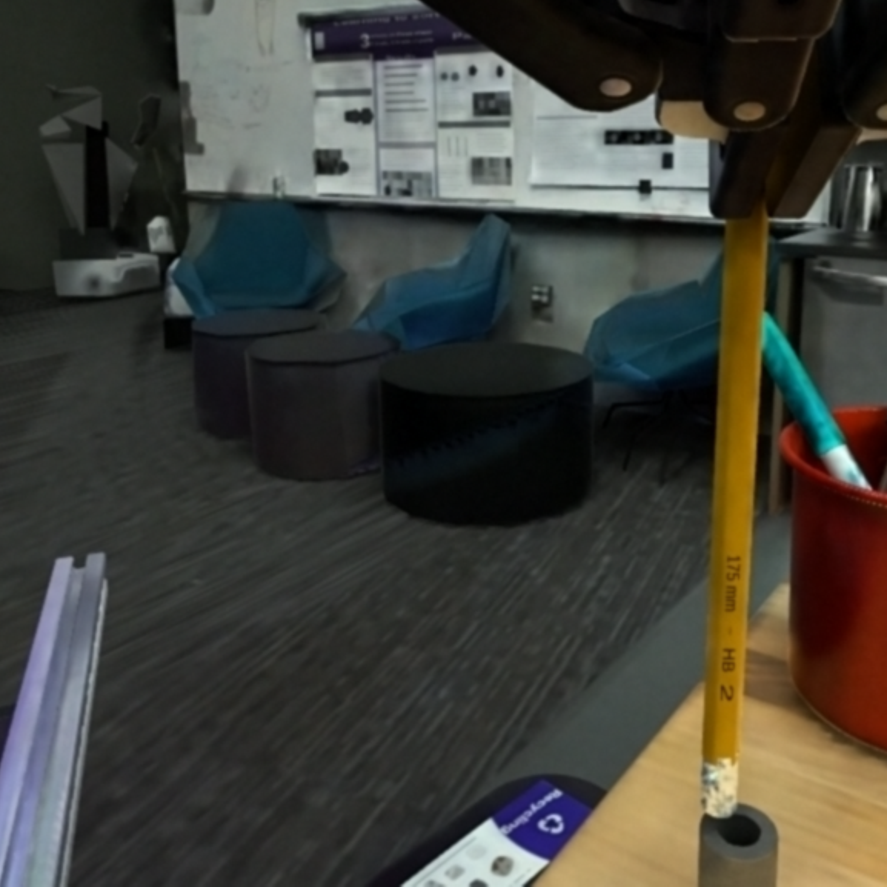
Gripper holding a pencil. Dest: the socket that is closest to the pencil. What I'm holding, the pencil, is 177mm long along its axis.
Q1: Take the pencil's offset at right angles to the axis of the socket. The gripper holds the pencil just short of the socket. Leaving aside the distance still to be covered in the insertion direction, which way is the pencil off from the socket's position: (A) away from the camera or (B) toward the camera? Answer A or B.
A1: A

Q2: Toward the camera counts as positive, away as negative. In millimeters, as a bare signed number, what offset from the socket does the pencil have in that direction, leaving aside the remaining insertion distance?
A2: -1.6

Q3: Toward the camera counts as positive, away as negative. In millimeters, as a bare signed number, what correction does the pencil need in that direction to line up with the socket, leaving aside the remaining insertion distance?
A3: 1.6

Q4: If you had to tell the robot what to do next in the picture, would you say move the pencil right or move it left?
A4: I'd say move it right.

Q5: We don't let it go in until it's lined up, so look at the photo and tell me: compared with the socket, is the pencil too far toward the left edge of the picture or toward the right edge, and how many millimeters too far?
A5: Toward the left edge, 4.3 mm
